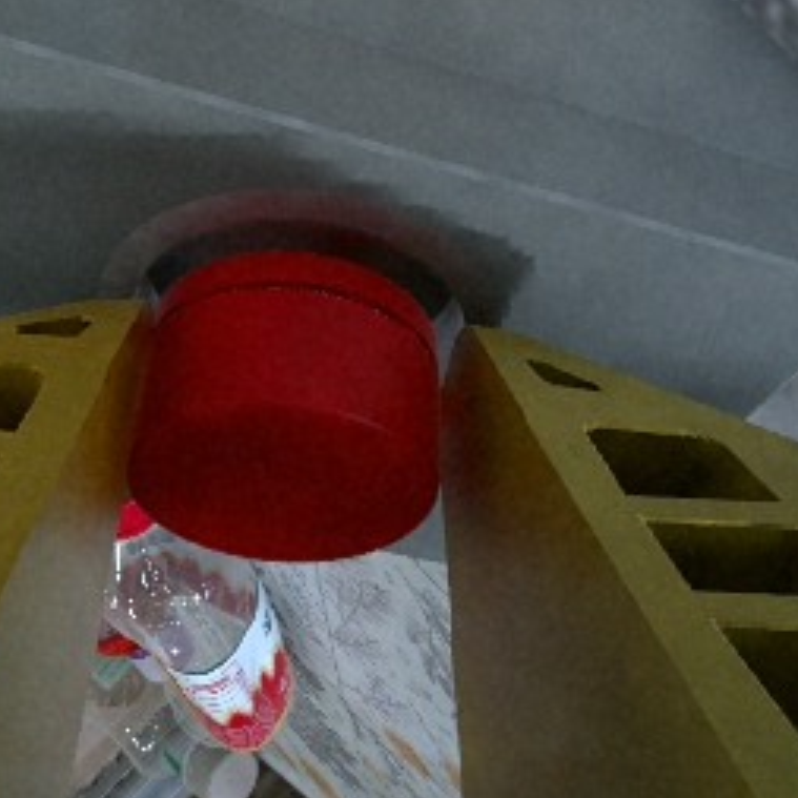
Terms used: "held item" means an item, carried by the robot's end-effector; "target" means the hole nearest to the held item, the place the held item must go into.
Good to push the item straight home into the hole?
Yes. It's lined up and straight, so push it straight in.
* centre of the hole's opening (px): (294, 338)
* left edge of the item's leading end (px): (147, 334)
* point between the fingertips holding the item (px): (296, 355)
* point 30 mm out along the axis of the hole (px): (269, 623)
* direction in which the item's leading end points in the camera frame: [0.06, -0.73, 0.68]
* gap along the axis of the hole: 1.2 mm
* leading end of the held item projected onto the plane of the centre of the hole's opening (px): (292, 338)
